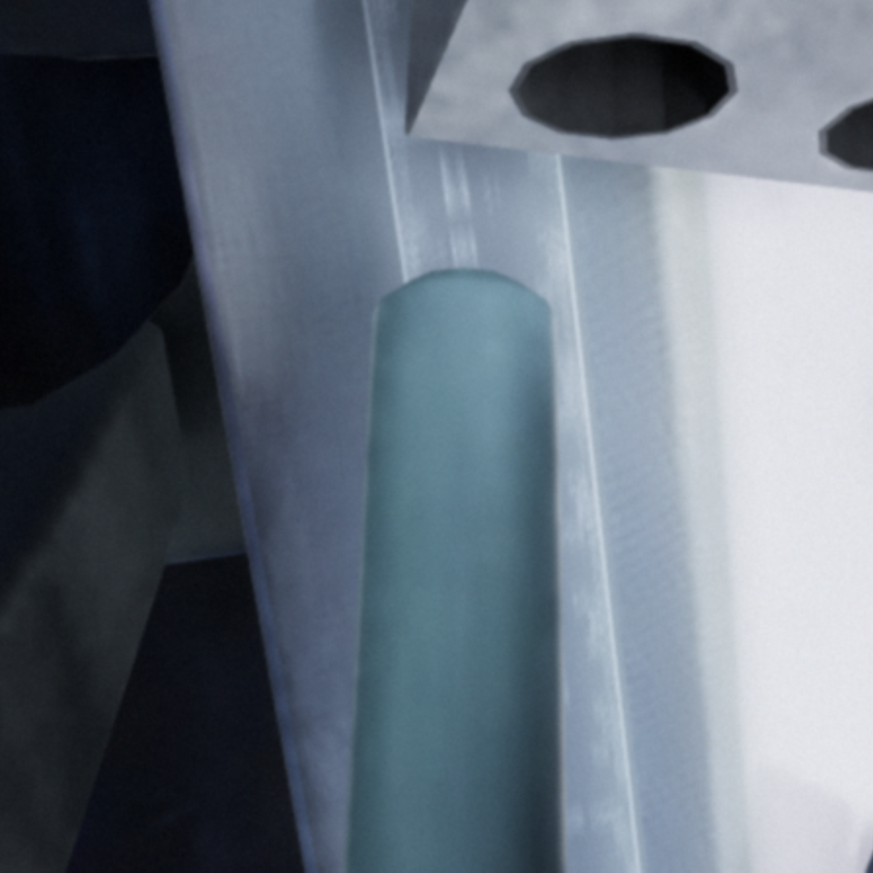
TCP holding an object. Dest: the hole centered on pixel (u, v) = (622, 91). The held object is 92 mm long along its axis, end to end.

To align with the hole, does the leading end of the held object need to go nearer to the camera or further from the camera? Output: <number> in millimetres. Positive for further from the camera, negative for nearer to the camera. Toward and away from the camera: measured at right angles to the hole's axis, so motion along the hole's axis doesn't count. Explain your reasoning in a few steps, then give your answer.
Leading end at (465, 290), hole at (622, 91)
Gap along the axis ≈ 17.6 mm
Pushed straight in, it lands at (469, 128)
Its miss has a component of 36.0 px further from the camera
Scale that way ≈ 4.58 px/mm
Offset = 36.0 / 4.58 = 7.9 mm
So: -7.9
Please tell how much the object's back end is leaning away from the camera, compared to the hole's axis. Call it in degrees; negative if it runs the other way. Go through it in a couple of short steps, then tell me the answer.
If it were straight, the object would be seen about 72° from end-on
It's seen about 68° from end-on
Its back end leans 72 - 68 = 4° nearer to the camera, so its leading end points further from the camera
So: -4
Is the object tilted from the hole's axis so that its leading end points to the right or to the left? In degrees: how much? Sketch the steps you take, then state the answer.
Leading end at (465, 290)
30 mm back along its center line: (457, 607)
If it were straight, that would be at (456, 609)
The difference has a component of 2.8 px to the right
At about 11.27 px/mm, that's 2.8 / 11.27 = 0.2 mm
Its back end leans asin(0.2 / 30) = 0° that way
So: 0°
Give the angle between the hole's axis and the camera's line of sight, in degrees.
62°
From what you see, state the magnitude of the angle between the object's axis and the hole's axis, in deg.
4°
